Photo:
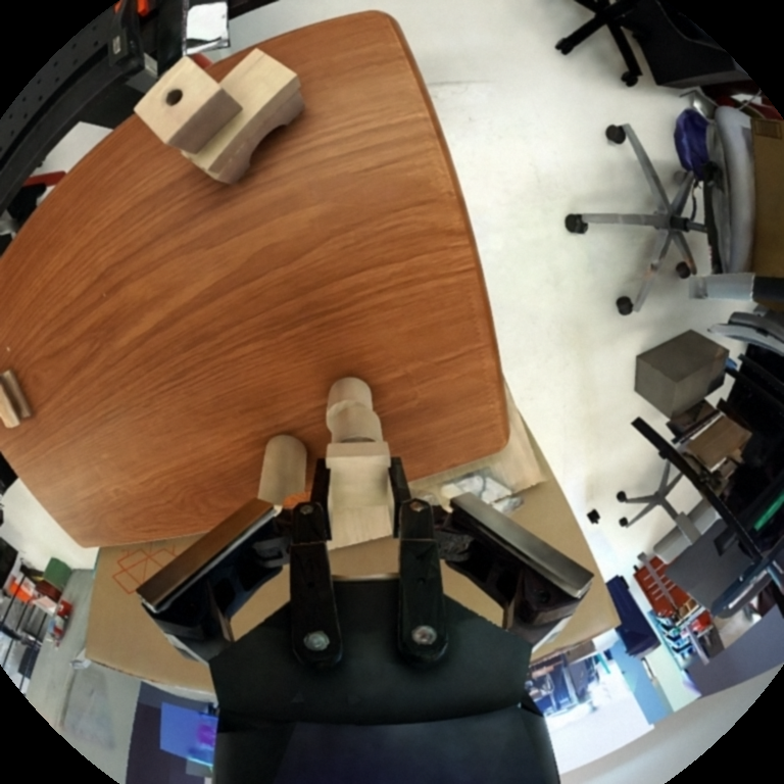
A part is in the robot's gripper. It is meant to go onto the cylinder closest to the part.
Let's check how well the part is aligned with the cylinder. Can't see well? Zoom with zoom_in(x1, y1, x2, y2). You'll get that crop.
zoom_in(270, 400, 390, 520)
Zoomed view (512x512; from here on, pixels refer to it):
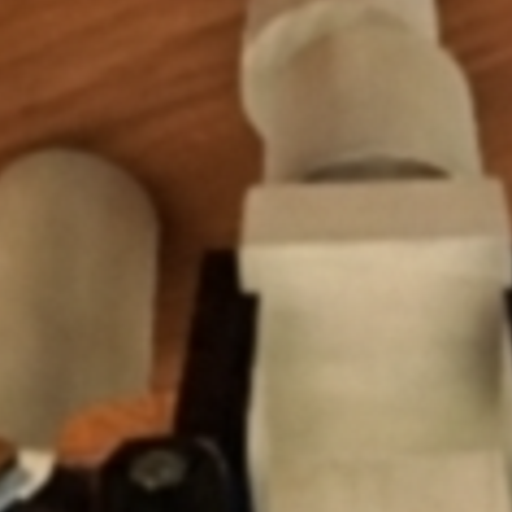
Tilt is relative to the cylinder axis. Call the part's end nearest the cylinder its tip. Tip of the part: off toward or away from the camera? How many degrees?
Away, 10°
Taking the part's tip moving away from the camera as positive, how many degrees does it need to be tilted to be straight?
-10°
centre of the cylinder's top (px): (376, 247)
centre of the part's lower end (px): (379, 287)
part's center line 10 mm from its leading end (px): (380, 333)
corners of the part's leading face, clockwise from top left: (245, 183), (502, 173), (504, 380), (266, 390)
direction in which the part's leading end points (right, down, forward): [-0.11, -0.31, 0.94]
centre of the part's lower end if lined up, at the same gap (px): (378, 287)
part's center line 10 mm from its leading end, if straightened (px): (381, 345)
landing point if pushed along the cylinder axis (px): (377, 247)
